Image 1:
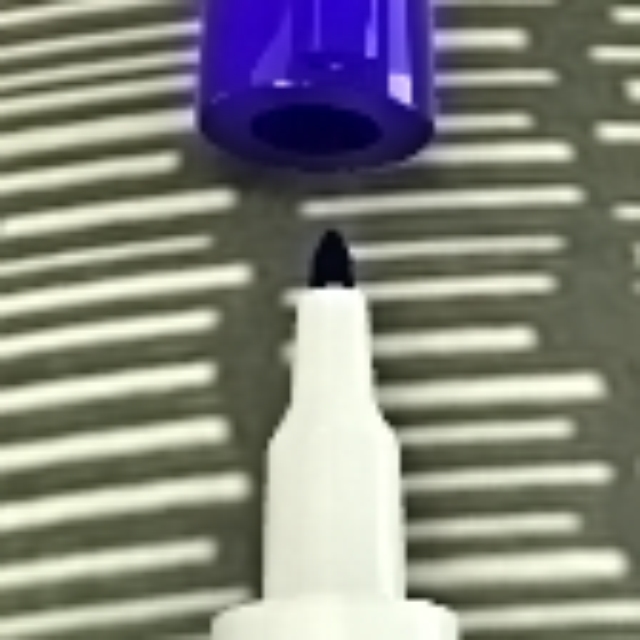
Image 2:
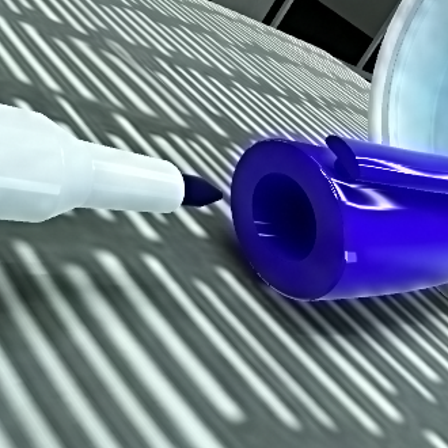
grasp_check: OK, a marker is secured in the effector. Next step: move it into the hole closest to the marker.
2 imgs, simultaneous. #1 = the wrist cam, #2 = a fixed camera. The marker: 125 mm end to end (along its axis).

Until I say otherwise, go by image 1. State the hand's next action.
Tilt the marker's back end 2.3 degrees away from the camera, pivoting on its leading end. Shift the marker 1.5 mm left and 3.1 mm away from the camera. Then push it straight in.
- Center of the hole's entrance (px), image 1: [316, 128]
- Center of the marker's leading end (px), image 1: [331, 228]
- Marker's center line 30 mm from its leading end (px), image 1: [334, 527]
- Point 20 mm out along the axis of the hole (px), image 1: [313, 307]
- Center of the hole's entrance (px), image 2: [283, 217]
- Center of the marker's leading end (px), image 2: [222, 195]
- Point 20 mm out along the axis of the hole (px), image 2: [151, 205]
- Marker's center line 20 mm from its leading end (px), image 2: [58, 170]
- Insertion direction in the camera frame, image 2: [0.62, 0.11, 0.78]
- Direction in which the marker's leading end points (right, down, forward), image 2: [0.59, 0.14, 0.79]
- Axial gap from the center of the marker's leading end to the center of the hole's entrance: 13.2 mm
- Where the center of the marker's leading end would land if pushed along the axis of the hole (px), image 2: [303, 203]
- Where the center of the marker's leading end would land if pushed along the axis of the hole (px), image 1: [332, 111]
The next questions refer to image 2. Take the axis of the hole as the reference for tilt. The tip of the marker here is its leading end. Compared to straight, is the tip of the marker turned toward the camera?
No
